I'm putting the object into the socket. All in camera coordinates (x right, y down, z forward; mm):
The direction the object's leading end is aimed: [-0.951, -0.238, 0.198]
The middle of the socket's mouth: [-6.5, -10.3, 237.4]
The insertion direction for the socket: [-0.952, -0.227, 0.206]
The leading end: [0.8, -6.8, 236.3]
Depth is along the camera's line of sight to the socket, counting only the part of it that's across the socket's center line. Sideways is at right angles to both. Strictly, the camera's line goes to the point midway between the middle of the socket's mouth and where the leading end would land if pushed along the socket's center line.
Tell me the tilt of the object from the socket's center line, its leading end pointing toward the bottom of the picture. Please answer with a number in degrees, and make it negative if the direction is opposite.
-0.6
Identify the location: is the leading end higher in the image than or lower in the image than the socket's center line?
Lower
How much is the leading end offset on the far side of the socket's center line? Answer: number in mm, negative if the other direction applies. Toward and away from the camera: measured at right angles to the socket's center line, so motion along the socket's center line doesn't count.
0
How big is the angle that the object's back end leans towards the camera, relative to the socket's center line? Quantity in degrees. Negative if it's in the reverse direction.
-0.5
